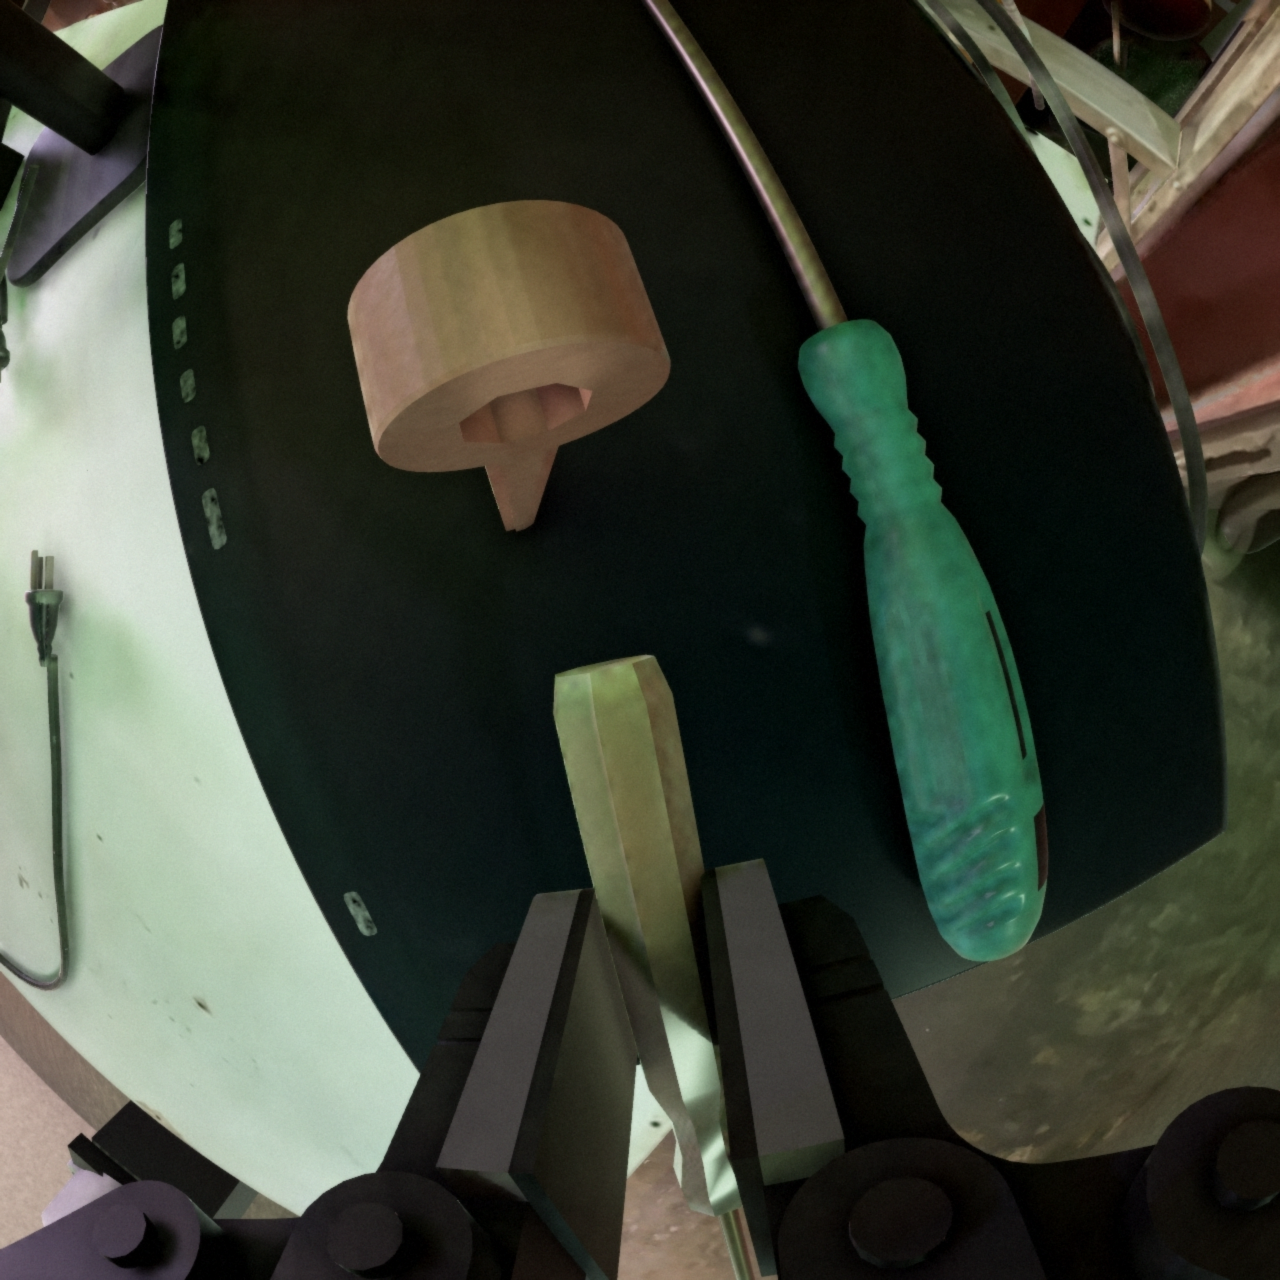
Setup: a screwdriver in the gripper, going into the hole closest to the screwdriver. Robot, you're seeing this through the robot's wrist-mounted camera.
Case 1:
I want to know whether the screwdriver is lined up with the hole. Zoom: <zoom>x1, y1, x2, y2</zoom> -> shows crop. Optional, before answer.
<zoom>310, 320, 1100, 1110</zoom>
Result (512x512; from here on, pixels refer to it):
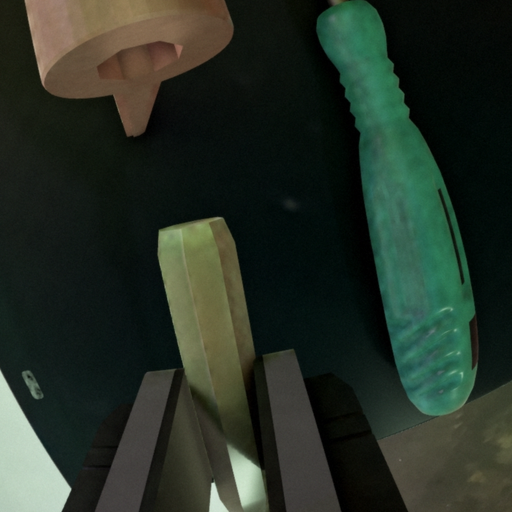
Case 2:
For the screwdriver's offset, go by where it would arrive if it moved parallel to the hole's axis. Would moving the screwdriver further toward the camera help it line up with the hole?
Yes
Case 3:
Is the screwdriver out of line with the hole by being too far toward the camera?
No
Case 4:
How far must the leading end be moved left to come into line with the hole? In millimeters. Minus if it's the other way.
0
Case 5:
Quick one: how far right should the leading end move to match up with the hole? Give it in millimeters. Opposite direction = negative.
0
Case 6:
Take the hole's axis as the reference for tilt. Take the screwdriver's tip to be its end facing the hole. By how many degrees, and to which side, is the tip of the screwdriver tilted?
6° to the right
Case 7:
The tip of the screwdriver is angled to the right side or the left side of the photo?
It is angled to the right side.
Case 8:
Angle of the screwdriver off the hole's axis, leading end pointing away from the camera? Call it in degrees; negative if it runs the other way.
1
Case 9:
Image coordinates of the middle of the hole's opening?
[139, 61]
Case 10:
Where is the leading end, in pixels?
[190, 223]
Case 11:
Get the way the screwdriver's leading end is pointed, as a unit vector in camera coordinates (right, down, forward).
[-0.20, -0.98, -0.04]
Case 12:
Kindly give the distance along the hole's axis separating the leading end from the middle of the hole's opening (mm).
24
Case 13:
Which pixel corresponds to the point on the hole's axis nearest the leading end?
[189, 226]
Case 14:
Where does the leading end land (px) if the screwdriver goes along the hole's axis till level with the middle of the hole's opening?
[143, 69]
